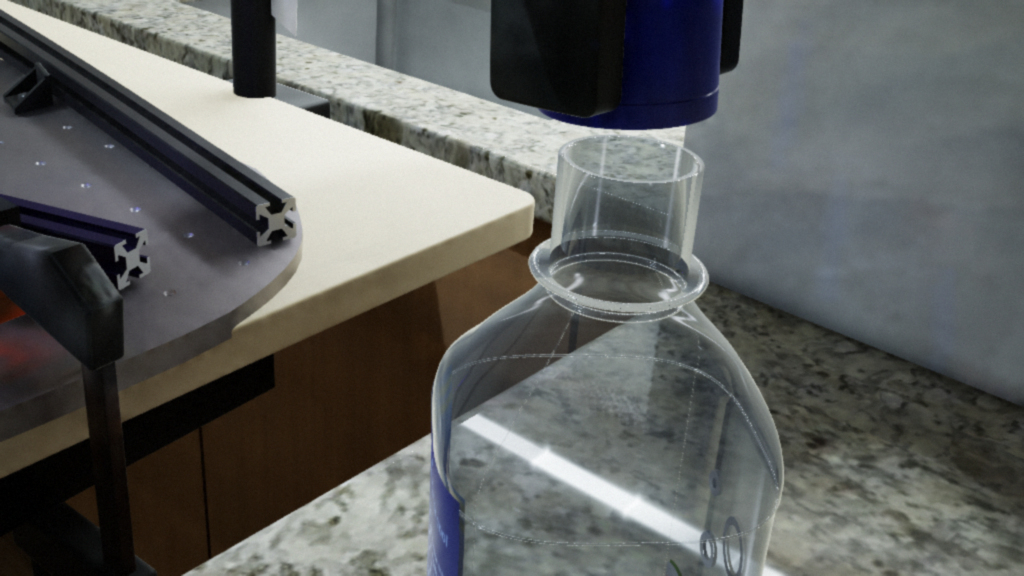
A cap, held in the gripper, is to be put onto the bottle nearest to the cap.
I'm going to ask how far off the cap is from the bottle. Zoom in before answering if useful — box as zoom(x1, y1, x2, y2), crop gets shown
zoom(490, 0, 820, 330)
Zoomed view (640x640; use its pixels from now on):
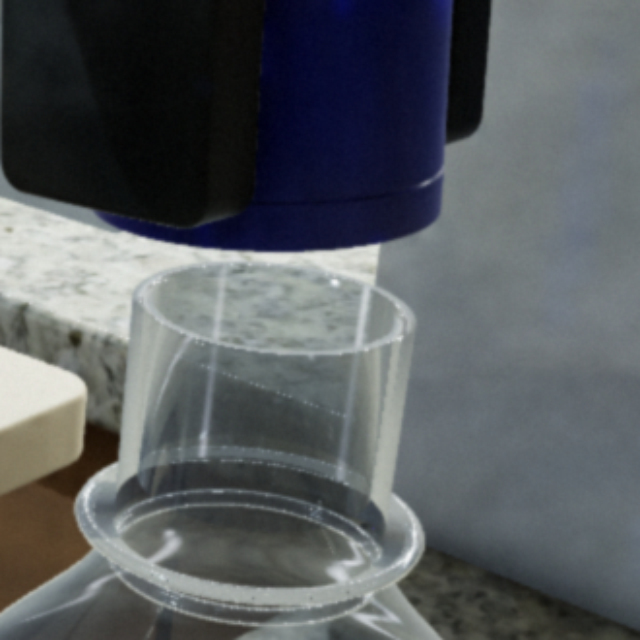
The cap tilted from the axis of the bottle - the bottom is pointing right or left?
right
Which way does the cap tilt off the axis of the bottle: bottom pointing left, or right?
right
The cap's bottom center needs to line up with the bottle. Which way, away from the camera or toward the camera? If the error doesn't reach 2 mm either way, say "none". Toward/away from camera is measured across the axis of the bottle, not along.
none
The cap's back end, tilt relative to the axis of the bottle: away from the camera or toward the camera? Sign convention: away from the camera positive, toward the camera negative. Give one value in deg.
2.4
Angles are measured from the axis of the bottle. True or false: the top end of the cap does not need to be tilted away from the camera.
True
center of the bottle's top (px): (273, 307)
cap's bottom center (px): (263, 206)
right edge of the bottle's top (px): (417, 321)
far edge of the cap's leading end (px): (269, 166)
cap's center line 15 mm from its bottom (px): (270, 32)
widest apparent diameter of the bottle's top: 285 px
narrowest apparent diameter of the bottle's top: 94 px
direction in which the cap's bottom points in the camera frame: [0.00, 0.92, 0.40]
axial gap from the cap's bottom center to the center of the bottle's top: 8.9 mm
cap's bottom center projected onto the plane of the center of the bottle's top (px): (253, 302)
